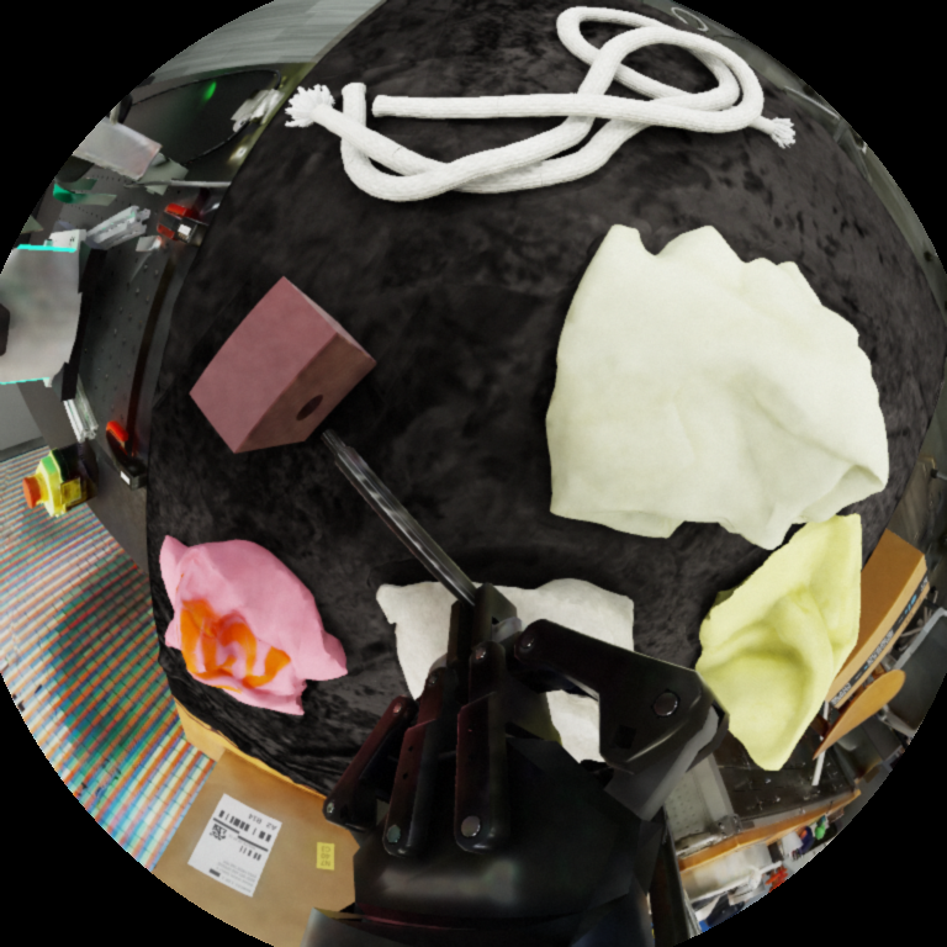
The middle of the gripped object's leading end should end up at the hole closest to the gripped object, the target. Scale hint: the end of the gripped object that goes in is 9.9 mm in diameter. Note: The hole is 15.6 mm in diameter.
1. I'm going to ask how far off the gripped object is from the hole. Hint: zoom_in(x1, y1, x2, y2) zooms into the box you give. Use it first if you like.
zoom_in(270, 380, 400, 510)
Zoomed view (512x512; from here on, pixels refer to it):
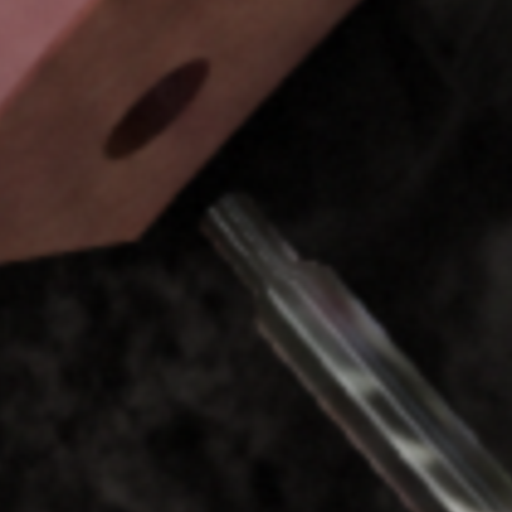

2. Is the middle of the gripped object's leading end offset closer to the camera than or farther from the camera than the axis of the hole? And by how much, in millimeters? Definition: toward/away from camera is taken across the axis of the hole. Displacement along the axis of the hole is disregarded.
1.5 mm farther

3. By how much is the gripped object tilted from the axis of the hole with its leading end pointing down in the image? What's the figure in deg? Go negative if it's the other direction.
-3.9

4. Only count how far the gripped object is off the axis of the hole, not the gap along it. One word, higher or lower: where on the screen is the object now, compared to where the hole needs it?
lower

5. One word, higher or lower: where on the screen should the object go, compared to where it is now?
higher

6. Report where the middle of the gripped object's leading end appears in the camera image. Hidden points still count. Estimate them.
[222, 209]

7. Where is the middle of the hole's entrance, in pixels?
[157, 110]

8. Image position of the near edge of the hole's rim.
[142, 93]

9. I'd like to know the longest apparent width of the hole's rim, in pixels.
143

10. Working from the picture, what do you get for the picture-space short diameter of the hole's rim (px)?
41

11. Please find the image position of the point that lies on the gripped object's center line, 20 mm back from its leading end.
[334, 346]

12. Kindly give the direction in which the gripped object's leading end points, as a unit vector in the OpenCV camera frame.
[-0.66, -0.75, -0.03]

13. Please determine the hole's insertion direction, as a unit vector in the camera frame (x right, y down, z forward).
[-0.69, -0.71, -0.15]

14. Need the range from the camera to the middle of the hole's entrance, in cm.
15.8 cm

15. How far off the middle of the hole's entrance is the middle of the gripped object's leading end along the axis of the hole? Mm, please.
13.1 mm

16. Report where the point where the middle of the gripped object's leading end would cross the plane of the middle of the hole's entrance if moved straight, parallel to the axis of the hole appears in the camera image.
[145, 126]

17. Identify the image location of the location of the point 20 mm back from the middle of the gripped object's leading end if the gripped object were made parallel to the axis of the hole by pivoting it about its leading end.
[346, 339]
